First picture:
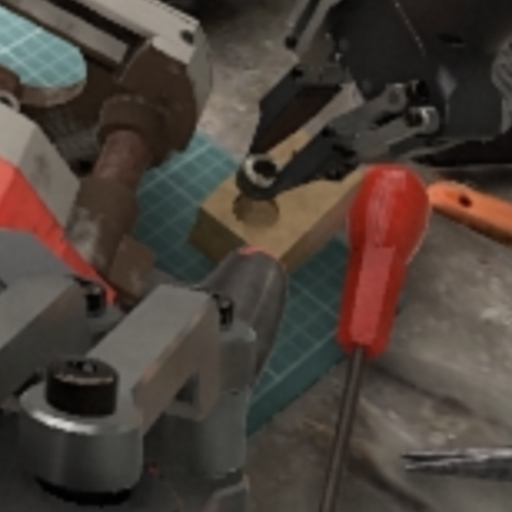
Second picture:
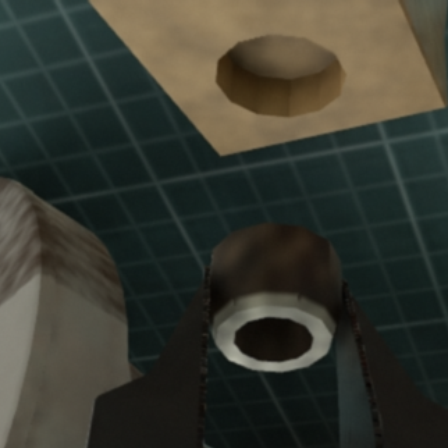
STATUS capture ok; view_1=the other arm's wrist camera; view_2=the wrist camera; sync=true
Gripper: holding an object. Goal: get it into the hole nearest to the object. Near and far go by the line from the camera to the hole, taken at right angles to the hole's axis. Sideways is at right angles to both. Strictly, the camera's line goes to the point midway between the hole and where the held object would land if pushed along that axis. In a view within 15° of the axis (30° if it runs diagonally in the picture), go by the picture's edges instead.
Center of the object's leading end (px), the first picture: (256,183)
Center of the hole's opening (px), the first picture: (256,209)
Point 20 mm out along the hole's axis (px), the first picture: (260,191)
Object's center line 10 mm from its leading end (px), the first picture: (263,172)
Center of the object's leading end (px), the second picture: (275,266)
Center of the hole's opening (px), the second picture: (280,78)
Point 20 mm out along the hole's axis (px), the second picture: (277,188)
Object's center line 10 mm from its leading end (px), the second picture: (274,322)
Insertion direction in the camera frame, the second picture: [0.01, -0.91, 0.42]
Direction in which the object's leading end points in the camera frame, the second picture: [-0.01, -0.80, 0.60]
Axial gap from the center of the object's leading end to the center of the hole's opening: 31 mm
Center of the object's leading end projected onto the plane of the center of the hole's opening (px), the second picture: (280,90)
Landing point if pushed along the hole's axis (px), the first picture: (250,211)

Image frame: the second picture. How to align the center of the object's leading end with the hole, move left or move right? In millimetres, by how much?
0 mm

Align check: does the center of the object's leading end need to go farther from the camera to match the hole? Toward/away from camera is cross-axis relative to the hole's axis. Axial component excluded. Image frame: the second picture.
No

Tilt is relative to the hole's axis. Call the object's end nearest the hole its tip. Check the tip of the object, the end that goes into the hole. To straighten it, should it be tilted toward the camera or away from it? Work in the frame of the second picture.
Toward the camera

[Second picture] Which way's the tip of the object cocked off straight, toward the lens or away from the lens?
Away

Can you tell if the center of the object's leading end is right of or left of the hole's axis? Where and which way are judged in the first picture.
Left

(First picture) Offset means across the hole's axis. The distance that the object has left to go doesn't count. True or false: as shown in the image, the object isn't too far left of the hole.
False

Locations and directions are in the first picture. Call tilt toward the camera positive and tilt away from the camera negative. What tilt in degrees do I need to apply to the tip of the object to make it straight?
-7.3°

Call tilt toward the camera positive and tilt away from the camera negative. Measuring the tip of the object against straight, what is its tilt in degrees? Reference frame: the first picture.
+7.3°
